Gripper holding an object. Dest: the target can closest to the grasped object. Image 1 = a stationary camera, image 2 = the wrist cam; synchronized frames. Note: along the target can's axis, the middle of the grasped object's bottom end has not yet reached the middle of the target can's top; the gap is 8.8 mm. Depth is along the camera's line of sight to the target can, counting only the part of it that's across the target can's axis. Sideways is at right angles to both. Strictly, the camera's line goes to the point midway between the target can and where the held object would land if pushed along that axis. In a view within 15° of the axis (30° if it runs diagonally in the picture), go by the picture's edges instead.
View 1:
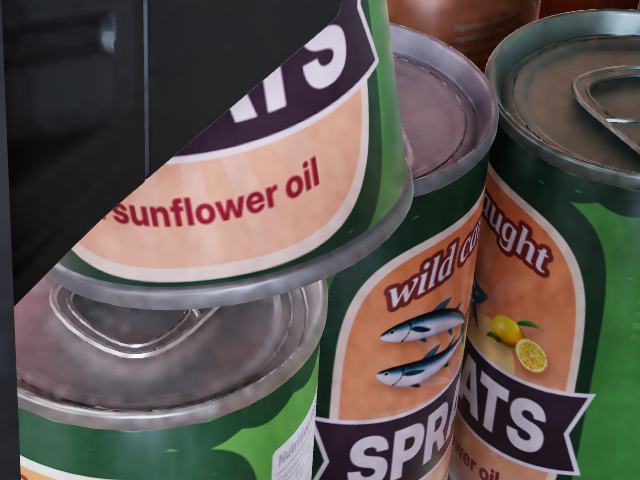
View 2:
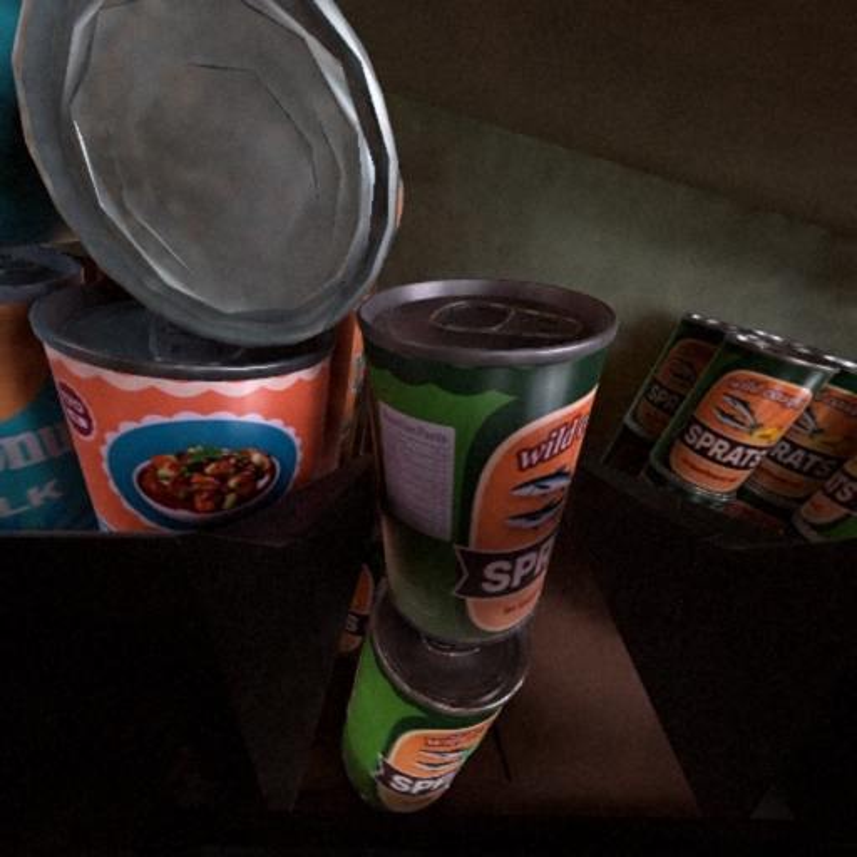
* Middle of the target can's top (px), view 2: (452, 616)
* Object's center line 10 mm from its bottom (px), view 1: (211, 147)
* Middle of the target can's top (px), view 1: (136, 285)
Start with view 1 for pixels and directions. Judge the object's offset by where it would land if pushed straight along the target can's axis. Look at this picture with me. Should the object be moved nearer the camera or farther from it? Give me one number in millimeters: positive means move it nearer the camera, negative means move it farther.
+5 mm
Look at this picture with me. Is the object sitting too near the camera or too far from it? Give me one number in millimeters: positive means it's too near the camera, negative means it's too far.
-5 mm
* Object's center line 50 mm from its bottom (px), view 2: (471, 450)
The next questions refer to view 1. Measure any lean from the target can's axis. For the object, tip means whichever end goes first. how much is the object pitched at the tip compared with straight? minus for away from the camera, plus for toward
+9°
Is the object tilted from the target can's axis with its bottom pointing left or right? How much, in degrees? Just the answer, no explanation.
Right, 10°
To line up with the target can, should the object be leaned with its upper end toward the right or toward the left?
Its upper end should be leaned toward the right.
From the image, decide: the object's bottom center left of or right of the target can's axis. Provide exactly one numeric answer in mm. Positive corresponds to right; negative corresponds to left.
12
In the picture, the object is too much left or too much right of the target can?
Too much right
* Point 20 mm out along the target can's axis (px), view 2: (469, 576)
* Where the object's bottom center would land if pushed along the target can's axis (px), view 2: (456, 582)
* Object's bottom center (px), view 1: (222, 212)
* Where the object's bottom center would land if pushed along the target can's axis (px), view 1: (221, 262)
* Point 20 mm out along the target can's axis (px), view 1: (135, 167)
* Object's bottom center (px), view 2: (462, 566)
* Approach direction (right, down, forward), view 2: [-0.22, 0.84, 0.50]
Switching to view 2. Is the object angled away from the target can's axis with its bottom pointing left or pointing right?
Right
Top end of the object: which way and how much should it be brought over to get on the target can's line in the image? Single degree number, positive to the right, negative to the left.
11°
